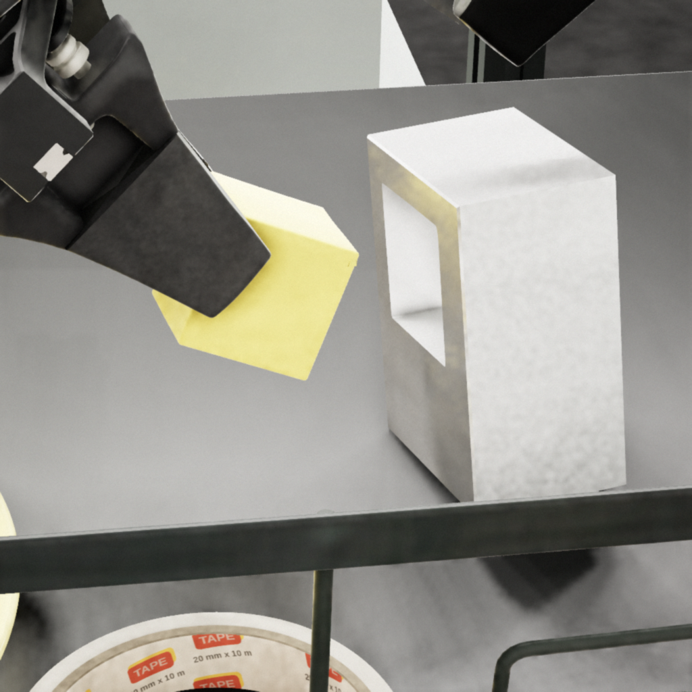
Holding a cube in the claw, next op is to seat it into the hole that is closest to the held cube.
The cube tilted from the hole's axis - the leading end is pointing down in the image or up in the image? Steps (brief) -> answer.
Leading end at (316, 293)
10 mm back along its center line: (280, 282)
If it were straight, that would be at (278, 301)
The difference has a component of 18.3 px up in the image
At about 4.09 px/mm, that's 18.3 / 4.09 = 4.5 mm
Its tail end leans asin(4.5 / 10) = 27° that way, so its leading end points down in the image
So: Down
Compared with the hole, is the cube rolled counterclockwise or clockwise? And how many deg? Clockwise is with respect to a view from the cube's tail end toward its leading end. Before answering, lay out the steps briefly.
Across its leading end, its midline runs from (290, 355) to (343, 230)
Matched to the hole, that would run from (291, 356) to (342, 229)
So it's rolled about 2° clockwise
So: Clockwise, 2 degrees
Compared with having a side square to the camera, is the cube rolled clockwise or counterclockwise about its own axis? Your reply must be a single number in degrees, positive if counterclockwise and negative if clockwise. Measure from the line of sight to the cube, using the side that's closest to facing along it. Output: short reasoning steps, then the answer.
Across its leading end, its midline runs from (290, 355) to (343, 230)
Square to the camera, that would run from (296, 360) to (337, 226)
So it's rolled about 16° clockwise
So: -16
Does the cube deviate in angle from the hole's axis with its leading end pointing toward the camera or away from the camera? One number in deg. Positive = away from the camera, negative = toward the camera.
7
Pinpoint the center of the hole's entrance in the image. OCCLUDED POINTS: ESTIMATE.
(413, 273)
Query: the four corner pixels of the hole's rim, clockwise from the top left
(381, 181), (437, 226), (446, 368), (391, 317)
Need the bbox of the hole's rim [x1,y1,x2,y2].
[381, 181, 446, 368]
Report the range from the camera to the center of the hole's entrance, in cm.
66.1 cm
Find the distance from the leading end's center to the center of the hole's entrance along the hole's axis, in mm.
25.8 mm
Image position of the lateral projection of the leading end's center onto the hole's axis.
(316, 293)
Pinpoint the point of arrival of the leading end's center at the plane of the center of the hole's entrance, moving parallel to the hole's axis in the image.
(413, 273)
